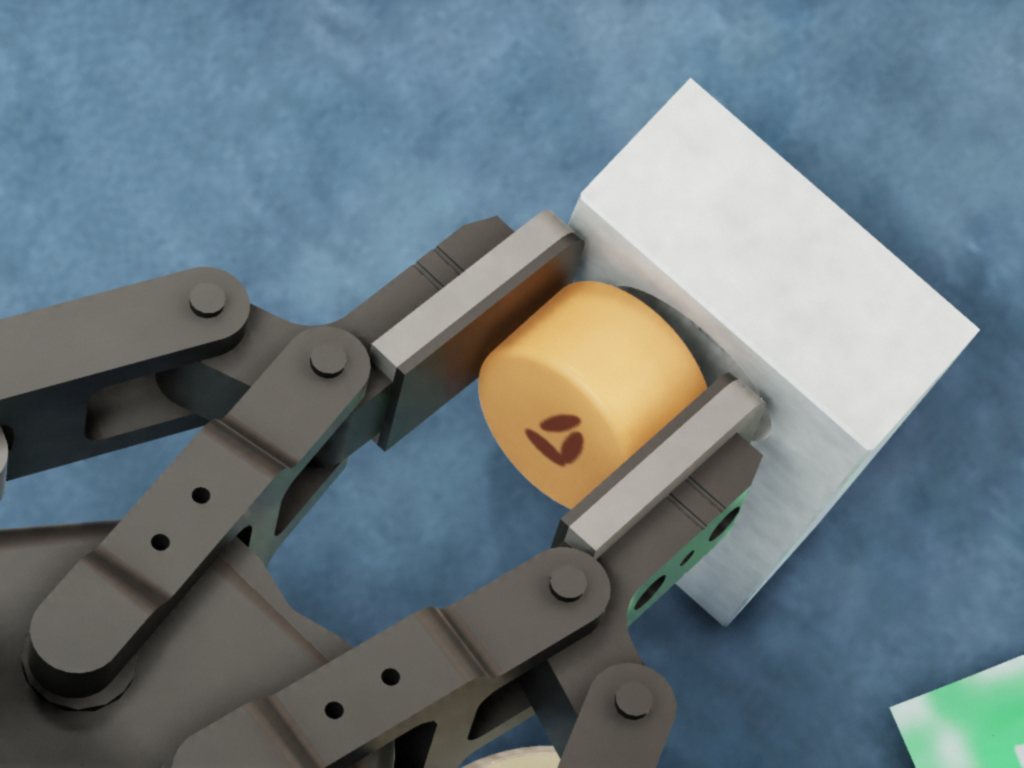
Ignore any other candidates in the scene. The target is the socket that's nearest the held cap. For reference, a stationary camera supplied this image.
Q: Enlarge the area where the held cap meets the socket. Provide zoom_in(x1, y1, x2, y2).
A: zoom_in(440, 130, 830, 520)
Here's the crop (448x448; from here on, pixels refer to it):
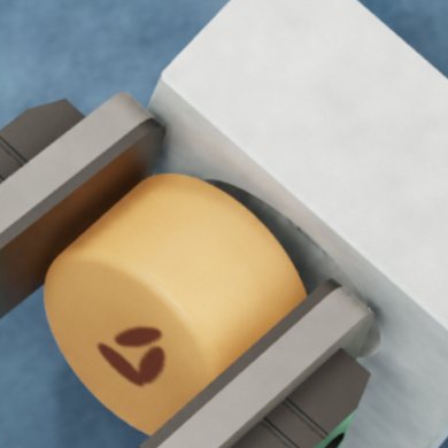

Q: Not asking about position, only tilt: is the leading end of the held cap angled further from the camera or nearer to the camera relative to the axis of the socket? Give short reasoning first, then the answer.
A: If it were straight, the held cap would be seen about 72° from end-on
It's seen about 57° from end-on
Its tail end leans 72 - 57 = 15° nearer to the camera, so its leading end points further from the camera
=> further

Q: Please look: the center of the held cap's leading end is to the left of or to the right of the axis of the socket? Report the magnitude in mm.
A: 5.9 mm left

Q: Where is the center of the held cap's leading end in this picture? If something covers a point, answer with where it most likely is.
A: x=218, y=271

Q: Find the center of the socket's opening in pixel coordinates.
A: x=284, y=269

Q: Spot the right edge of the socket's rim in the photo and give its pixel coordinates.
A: x=375, y=353

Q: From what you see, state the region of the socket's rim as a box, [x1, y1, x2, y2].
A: [189, 179, 380, 357]

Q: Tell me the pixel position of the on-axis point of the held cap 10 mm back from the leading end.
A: x=169, y=316

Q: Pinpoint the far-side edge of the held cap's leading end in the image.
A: x=174, y=317

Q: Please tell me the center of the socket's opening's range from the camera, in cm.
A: 54.5 cm

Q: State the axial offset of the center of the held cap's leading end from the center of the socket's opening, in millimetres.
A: 6.4

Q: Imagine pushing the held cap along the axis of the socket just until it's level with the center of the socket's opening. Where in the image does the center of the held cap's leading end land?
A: x=251, y=236

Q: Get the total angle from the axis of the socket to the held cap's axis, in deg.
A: 16
